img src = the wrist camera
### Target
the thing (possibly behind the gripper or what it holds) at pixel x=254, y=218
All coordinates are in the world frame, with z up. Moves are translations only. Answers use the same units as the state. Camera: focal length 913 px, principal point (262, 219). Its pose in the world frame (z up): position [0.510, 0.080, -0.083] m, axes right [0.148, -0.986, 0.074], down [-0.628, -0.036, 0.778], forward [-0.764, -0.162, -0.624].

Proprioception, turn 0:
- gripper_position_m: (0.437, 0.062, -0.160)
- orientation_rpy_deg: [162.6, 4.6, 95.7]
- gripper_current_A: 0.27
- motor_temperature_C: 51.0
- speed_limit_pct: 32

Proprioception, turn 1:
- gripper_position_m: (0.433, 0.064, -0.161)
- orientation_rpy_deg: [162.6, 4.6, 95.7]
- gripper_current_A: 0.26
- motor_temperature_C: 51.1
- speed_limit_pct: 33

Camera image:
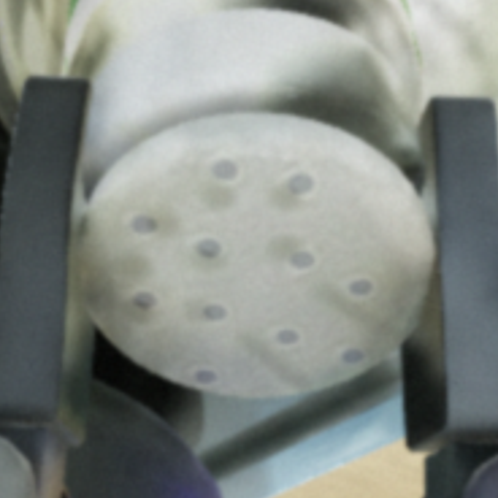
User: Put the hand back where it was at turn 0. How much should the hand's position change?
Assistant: (0.004, -0.002, 0.001)
